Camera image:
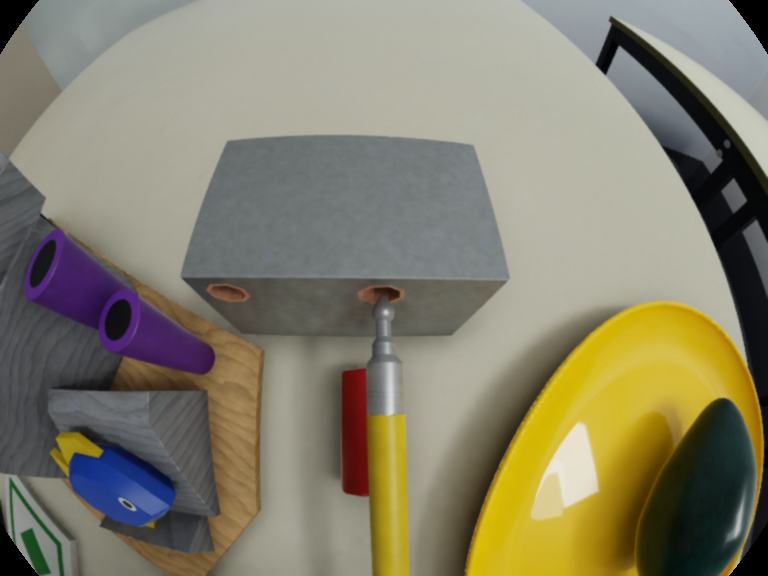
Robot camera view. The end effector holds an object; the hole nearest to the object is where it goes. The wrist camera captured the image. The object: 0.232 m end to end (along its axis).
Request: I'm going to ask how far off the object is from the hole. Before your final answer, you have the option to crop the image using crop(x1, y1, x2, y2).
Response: crop(330, 280, 450, 400)
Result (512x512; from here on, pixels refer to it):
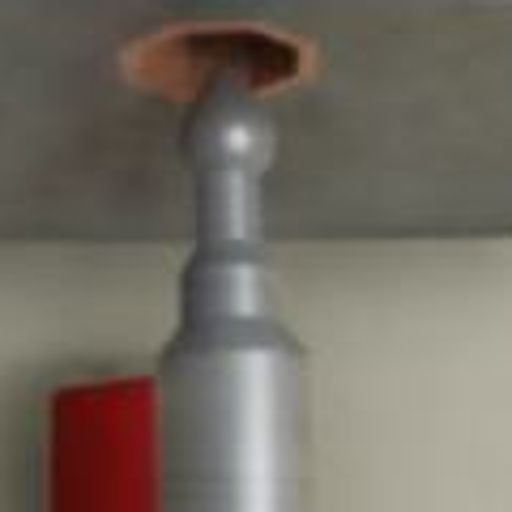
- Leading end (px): (224, 70)
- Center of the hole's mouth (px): (218, 64)
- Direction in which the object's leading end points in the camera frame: [-0.03, -0.93, 0.36]
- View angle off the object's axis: 71°
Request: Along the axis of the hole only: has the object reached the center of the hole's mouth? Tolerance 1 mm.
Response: Yes
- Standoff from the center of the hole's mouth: 0.6 mm
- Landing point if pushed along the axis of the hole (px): (224, 61)
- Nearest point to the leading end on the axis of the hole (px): (218, 73)
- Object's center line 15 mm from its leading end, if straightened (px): (231, 310)
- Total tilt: 3°
